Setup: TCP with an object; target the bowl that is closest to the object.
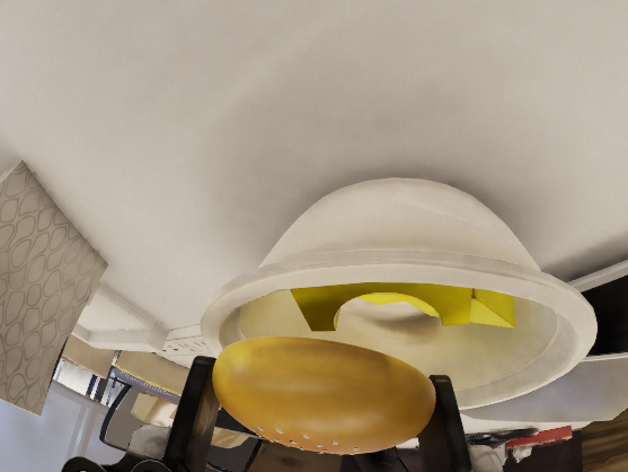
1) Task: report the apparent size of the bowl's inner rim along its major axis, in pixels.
354 px

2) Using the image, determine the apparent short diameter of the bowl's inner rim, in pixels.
127 px

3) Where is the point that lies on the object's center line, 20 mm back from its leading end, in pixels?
x=313, y=445

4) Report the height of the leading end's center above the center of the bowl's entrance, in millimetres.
10.7 mm

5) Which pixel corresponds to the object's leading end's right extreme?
x=432, y=396

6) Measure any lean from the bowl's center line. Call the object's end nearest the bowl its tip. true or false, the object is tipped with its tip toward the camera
false

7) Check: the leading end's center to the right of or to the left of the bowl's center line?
Left

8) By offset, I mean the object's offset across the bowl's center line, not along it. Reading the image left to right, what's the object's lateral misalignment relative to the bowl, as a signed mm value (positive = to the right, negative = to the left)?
-25.8 mm

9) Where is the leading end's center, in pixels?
x=323, y=388

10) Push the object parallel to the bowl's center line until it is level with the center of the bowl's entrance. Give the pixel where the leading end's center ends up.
x=328, y=359

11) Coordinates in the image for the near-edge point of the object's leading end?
x=312, y=334

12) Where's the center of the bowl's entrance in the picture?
x=395, y=378

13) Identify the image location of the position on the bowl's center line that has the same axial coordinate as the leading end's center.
x=394, y=404

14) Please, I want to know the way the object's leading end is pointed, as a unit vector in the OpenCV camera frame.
[0.16, -0.72, 0.68]

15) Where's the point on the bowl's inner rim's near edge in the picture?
x=435, y=281

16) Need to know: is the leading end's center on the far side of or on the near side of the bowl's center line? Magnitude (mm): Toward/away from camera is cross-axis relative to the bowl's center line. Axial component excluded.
Near side, 18.1 mm

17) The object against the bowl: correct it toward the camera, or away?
away
